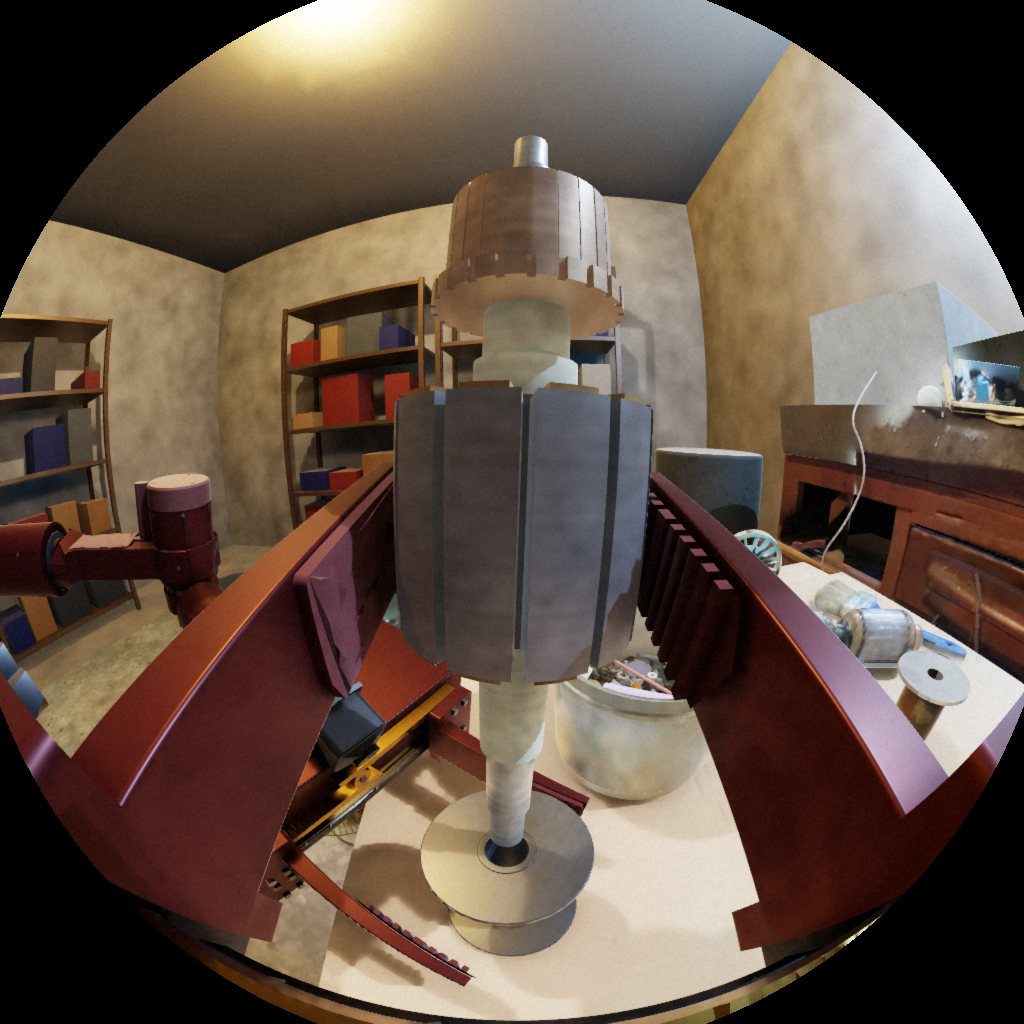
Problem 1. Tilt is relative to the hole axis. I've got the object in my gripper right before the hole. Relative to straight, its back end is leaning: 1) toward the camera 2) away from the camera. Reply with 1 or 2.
2
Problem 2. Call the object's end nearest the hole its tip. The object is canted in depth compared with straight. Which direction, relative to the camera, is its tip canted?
Toward the camera
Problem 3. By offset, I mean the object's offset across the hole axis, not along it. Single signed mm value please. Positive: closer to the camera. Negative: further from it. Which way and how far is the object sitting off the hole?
-2.0
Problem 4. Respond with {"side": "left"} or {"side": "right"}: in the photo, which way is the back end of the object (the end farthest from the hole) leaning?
{"side": "right"}
